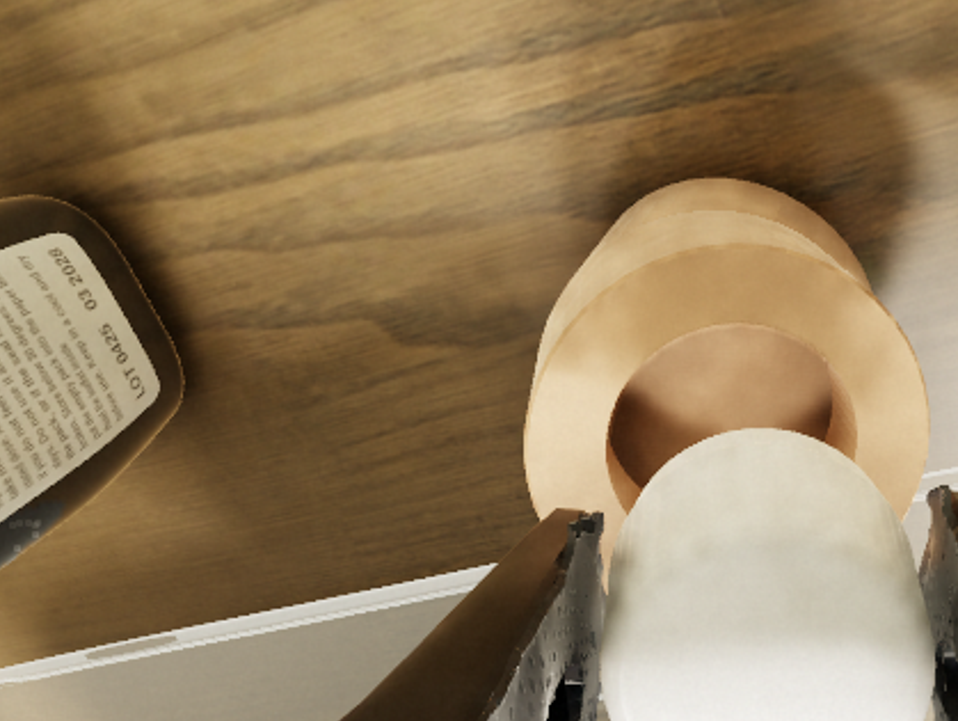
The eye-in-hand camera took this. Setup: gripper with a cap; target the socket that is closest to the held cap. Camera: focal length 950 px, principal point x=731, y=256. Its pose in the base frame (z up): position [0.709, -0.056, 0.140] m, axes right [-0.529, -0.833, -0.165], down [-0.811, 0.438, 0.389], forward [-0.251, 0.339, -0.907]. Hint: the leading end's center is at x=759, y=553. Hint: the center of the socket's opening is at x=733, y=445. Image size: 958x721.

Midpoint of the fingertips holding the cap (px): x=760, y=547
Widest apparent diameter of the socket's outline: 254 px
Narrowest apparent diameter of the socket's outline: 233 px
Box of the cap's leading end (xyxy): [624, 426, 894, 672]
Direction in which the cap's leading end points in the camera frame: [-0.01, -0.22, 0.98]
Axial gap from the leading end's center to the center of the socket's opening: 17.6 mm
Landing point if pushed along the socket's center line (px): x=736, y=481

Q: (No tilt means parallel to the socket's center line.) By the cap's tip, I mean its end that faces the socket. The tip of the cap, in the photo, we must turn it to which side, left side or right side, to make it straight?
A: left

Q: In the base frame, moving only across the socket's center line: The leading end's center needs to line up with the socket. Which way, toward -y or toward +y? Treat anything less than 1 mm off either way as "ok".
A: -y

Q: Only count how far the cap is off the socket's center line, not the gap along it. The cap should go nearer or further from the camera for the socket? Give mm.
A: Nearer, 4.6 mm.

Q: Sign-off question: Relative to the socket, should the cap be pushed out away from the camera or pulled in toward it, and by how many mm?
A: In toward the camera, 4.6 mm

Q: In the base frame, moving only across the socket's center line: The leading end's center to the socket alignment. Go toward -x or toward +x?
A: +x

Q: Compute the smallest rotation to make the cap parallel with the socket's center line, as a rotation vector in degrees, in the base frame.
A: [6, -4, -1]

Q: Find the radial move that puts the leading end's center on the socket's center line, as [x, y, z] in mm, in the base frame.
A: [4.2, -2.1, -0.8]

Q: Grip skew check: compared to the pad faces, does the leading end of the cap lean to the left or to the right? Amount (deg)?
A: 1° left
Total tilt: 8°
